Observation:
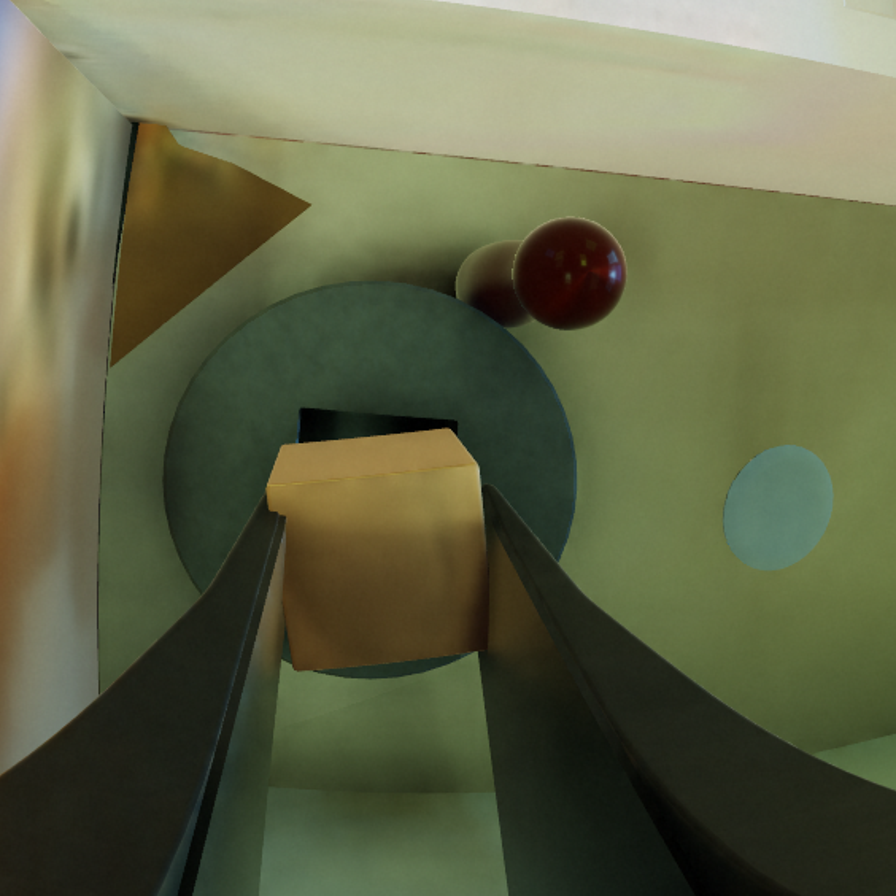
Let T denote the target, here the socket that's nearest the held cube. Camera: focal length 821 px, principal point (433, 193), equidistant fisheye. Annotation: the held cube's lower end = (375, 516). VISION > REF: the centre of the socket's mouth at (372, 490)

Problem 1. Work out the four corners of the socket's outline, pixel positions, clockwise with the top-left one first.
(299, 406), (458, 420), (444, 568), (287, 557)

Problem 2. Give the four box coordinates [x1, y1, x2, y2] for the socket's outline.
[287, 406, 458, 568]

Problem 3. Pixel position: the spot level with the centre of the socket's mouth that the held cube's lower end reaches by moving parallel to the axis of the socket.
(371, 499)

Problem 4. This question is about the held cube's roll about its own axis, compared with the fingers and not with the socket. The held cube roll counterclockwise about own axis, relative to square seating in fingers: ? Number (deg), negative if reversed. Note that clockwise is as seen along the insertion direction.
9

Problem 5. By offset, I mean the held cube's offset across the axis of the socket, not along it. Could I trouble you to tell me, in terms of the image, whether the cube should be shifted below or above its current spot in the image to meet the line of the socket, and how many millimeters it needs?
Above, 1.8 mm

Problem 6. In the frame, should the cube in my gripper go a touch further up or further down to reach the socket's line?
up

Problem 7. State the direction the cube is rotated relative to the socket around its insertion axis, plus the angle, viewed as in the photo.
counterclockwise, 11°

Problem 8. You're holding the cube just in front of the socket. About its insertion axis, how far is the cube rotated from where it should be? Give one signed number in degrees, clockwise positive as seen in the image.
-11°

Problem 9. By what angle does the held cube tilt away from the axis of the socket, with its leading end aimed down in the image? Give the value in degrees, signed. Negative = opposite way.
-2

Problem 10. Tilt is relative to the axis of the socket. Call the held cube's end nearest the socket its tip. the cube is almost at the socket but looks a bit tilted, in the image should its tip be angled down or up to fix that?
its tip should be angled down.

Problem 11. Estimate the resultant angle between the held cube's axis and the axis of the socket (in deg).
2°
